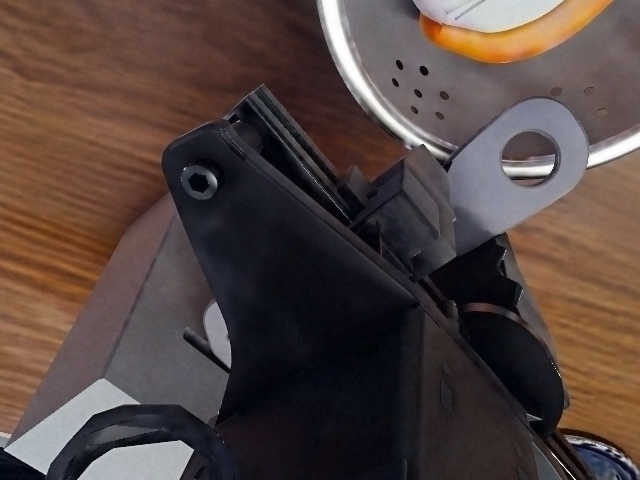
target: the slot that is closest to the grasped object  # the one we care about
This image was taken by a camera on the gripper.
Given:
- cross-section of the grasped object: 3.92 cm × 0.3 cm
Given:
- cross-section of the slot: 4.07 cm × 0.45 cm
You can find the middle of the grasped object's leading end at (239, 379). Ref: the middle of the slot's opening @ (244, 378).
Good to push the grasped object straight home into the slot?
Not yet. Swing the grasped object's tail end 5° down in the image and 12° towards the camera, pivoting on its leading end. Turn it 17° counterclockwise, as seen from its tail end. Shift the grasped object 3 mm away from the camera. Then guide it straight in.

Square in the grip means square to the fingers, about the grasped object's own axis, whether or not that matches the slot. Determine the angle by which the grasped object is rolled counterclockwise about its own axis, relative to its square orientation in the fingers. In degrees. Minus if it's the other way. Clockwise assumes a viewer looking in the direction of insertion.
-5
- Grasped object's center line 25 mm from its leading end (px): (316, 320)
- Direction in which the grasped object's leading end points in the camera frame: [-0.77, 0.62, 0.18]
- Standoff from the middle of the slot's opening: 1 mm
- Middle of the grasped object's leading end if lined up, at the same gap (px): (245, 377)
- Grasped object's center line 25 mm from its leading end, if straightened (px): (314, 331)
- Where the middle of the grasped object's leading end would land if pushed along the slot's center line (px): (237, 380)
